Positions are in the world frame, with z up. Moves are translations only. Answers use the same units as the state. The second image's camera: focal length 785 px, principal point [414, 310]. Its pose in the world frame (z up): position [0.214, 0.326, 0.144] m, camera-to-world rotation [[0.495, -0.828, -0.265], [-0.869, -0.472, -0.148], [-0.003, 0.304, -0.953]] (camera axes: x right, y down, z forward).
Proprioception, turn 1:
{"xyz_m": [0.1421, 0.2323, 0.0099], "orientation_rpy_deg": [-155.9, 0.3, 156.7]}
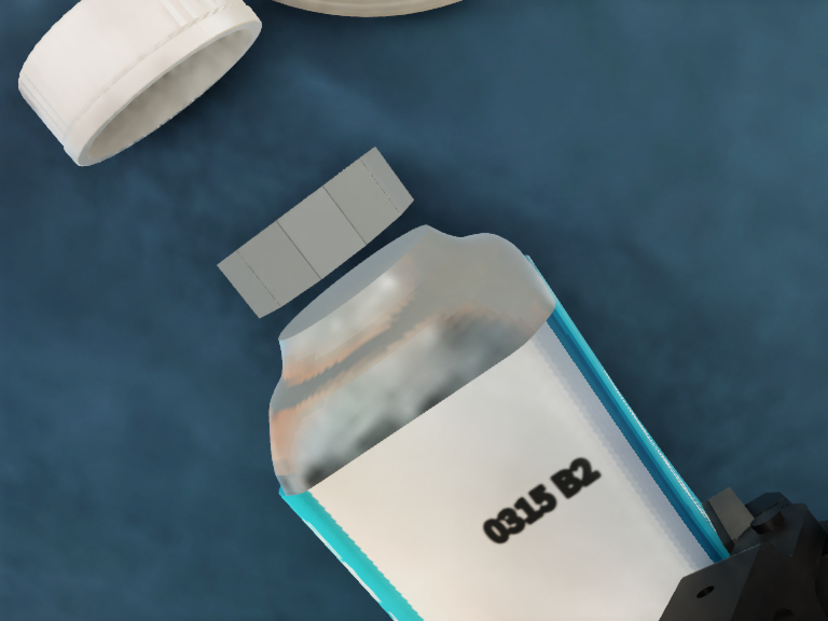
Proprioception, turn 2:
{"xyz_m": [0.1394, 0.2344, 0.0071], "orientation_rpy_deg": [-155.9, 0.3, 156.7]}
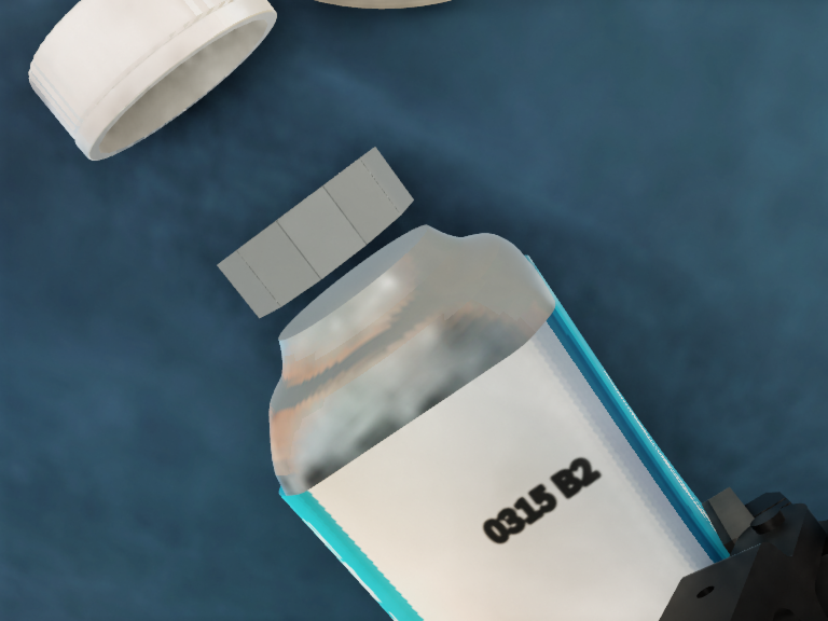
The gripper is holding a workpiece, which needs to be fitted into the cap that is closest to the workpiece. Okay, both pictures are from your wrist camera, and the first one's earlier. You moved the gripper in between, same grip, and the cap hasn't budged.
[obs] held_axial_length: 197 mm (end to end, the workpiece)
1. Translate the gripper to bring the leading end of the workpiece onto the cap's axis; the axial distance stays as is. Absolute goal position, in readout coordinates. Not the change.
[0.1370, 0.2353, 0.0045]

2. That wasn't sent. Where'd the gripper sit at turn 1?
[0.1421, 0.2323, 0.0099]

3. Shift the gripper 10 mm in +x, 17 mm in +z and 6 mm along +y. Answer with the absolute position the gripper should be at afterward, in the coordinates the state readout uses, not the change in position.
[0.1494, 0.2404, 0.0241]
